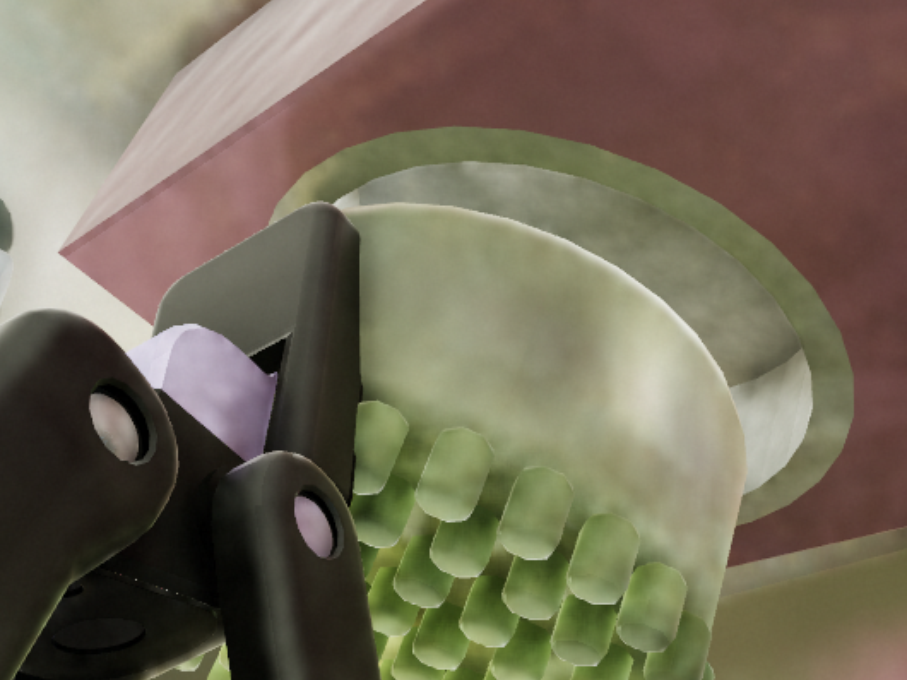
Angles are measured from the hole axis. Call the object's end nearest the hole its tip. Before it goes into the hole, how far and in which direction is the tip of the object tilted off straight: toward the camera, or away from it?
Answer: 2° away from the camera

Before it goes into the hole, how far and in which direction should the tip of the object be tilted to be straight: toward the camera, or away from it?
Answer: 2° toward the camera

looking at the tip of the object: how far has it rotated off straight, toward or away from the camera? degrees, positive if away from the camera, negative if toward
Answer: +2°

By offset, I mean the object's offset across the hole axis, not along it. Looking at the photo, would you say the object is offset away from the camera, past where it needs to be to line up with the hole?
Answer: No

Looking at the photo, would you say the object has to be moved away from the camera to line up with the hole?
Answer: Yes

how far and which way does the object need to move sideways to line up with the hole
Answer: 5.5 mm right
